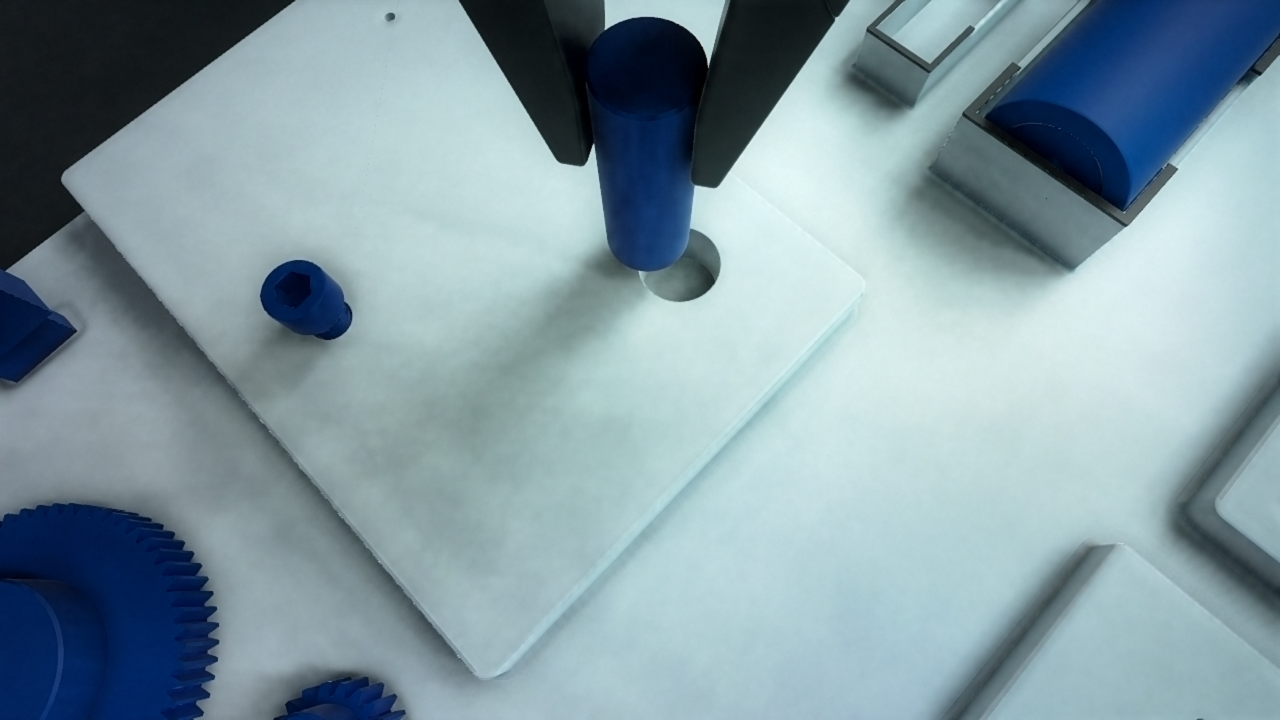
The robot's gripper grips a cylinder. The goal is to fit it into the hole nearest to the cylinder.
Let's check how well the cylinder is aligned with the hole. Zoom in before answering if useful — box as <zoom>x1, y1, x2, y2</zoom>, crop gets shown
<zoom>480, 20, 860, 400</zoom>
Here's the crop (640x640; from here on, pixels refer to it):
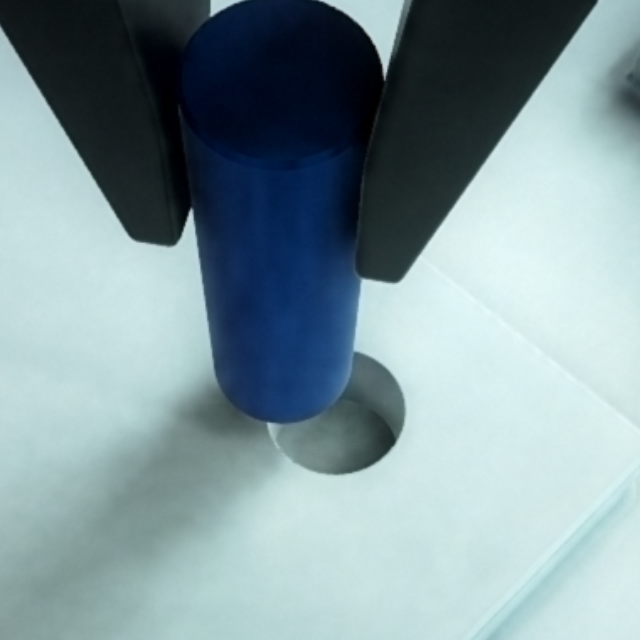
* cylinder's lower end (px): (282, 361)
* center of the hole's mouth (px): (335, 410)
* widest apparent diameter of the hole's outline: 138 px
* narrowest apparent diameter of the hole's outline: 124 px
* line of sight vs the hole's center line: 26°
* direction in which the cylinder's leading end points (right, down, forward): [0.02, 0.28, 0.96]
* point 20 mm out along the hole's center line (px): (335, 326)
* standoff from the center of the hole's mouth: 8.0 mm
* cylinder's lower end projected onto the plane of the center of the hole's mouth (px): (285, 393)
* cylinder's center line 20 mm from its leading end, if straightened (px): (274, 265)
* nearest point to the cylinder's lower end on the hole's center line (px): (335, 379)
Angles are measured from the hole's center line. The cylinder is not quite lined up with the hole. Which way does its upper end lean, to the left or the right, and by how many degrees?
To the right, 2°
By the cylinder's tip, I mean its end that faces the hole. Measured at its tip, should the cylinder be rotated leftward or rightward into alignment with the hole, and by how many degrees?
Rightward, 2°
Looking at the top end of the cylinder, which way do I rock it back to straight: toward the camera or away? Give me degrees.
Away from the camera, 2°
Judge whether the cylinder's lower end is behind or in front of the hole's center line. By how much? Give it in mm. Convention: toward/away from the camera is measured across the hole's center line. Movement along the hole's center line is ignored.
2.7 mm behind
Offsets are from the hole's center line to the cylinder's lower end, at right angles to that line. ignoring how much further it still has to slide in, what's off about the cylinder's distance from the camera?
it's too far
